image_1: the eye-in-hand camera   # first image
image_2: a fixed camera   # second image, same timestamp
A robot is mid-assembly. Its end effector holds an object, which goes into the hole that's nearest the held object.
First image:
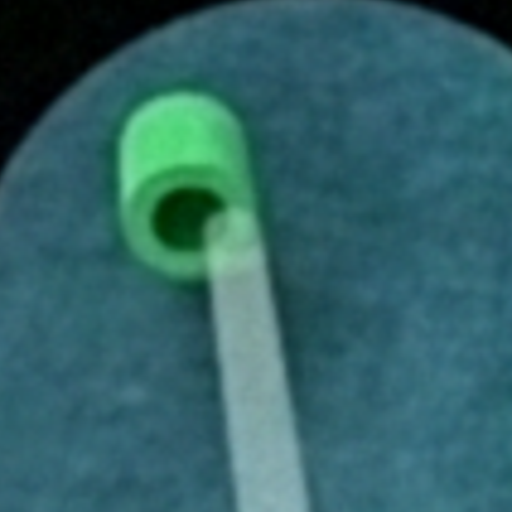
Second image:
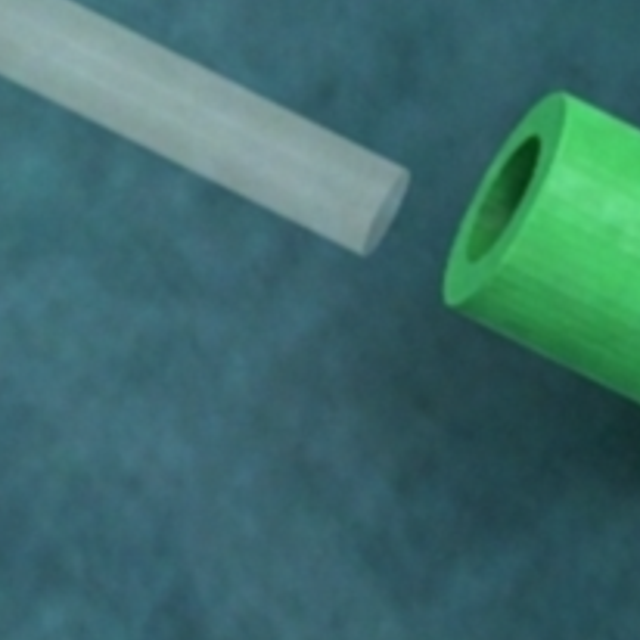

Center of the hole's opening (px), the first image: [189, 219]
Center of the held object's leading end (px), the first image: [232, 232]
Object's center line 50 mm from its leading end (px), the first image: [256, 393]
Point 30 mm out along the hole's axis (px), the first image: [198, 304]
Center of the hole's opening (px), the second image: [502, 198]
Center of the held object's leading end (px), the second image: [386, 213]
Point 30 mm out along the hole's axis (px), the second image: [269, 82]
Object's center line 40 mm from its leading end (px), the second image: [67, 53]
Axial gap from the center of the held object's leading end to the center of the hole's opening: 12.1 mm
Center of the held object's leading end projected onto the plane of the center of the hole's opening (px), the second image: [482, 261]
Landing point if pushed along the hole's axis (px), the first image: [227, 200]
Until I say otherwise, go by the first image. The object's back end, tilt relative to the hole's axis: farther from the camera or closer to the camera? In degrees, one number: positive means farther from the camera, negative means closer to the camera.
0
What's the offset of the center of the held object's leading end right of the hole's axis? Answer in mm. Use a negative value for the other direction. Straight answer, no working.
8.2
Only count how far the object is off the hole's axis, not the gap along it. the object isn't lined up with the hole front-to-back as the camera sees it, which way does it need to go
back, away from the camera
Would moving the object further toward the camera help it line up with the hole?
No
